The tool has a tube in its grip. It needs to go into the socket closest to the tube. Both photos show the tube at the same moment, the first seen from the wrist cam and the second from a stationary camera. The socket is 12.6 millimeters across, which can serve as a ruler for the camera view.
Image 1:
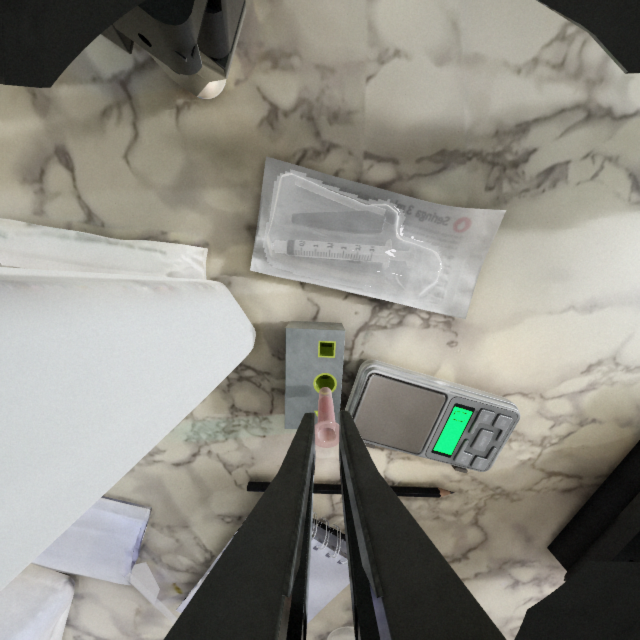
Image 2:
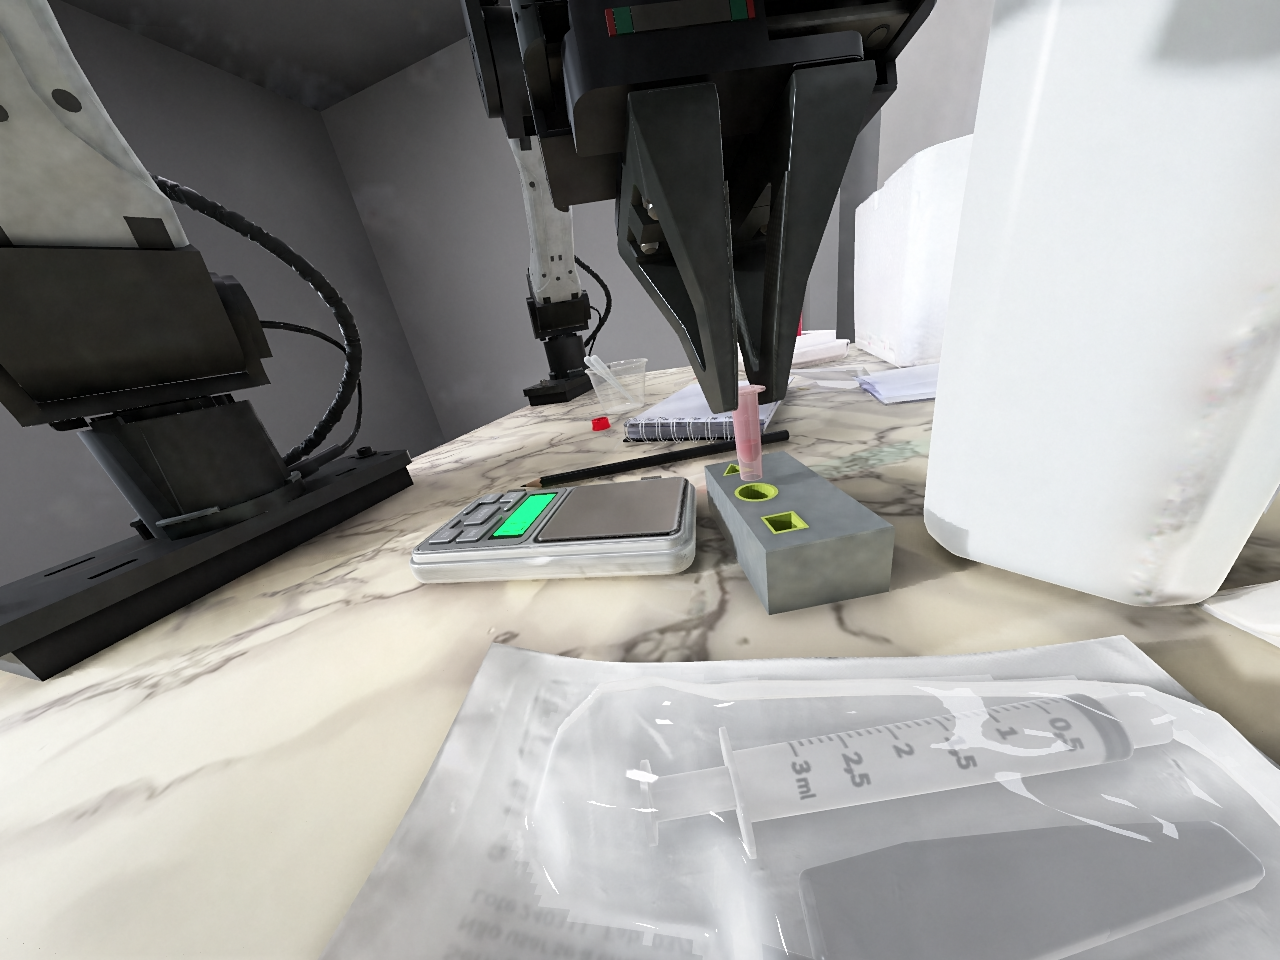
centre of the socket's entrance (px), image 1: (325, 383)
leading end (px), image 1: (325, 392)
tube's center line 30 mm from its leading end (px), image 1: (326, 430)
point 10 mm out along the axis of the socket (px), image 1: (325, 392)
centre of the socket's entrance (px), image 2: (756, 491)
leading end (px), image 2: (751, 477)
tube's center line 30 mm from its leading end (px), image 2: (743, 396)
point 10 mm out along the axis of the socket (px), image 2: (754, 466)
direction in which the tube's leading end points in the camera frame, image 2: [0.18, 0.93, 0.31]
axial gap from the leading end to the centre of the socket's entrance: 4.6 mm
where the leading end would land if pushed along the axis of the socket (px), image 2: (752, 488)
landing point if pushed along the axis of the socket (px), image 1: (325, 388)
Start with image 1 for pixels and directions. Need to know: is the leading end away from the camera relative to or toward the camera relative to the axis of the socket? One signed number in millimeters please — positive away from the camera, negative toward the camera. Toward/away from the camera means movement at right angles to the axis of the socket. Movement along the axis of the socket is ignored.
+3.3
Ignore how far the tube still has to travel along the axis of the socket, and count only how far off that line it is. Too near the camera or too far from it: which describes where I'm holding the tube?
Too far from it.
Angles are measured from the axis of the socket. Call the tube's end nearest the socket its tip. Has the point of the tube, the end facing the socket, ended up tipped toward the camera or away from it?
Toward the camera
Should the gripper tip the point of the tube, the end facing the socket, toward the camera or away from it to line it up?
Away from it
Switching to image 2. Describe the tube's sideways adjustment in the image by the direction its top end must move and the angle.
Right, 2°
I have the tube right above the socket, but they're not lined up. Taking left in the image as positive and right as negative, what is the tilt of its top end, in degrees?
2°
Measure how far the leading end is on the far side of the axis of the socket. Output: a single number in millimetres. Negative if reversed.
+3.1
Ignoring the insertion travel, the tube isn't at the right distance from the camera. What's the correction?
Bring it closer to the camera.
